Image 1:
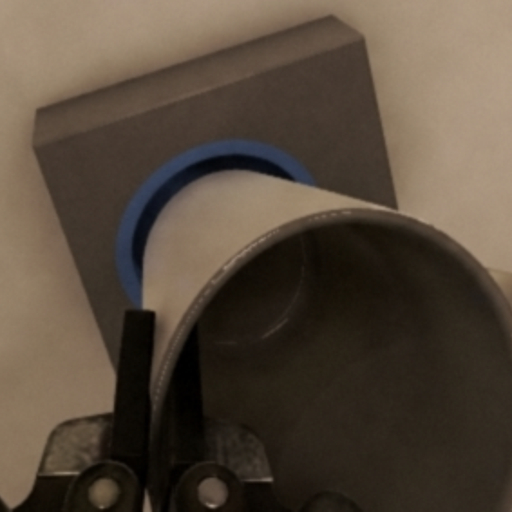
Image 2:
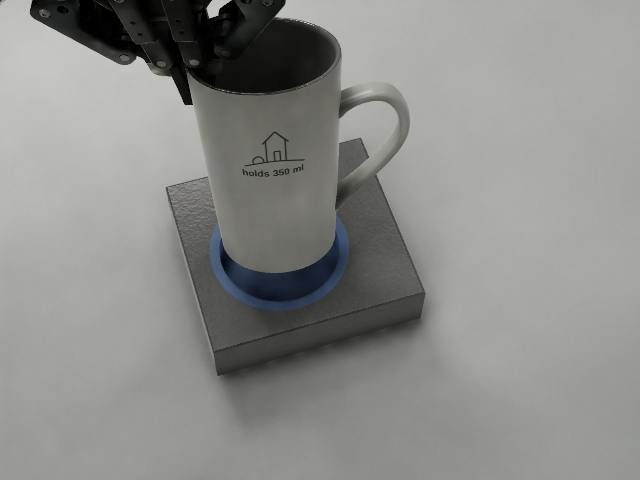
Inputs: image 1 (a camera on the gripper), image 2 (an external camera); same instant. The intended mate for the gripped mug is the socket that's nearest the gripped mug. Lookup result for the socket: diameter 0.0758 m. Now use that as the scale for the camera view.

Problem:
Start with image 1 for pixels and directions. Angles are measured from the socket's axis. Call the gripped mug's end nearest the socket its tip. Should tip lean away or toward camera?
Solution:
toward
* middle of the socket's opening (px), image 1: (224, 239)
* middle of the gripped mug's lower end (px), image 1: (233, 261)
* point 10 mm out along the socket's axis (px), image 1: (230, 254)
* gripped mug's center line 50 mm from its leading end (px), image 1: (263, 302)
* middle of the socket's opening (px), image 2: (279, 248)
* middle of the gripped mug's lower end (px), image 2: (278, 236)
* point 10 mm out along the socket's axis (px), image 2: (279, 240)
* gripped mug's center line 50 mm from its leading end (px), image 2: (273, 170)
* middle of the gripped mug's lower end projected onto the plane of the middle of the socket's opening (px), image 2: (279, 248)
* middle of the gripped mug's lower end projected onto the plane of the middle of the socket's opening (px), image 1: (224, 239)
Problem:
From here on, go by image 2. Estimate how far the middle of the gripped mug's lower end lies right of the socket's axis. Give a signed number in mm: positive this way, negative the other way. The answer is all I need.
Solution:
0.0
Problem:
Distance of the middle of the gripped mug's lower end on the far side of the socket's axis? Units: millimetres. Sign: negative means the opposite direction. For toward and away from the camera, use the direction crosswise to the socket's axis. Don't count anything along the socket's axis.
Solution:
0.0
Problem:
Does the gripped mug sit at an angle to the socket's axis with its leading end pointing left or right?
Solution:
right
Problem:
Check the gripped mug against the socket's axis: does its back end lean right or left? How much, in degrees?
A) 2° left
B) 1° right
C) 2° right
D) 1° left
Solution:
A
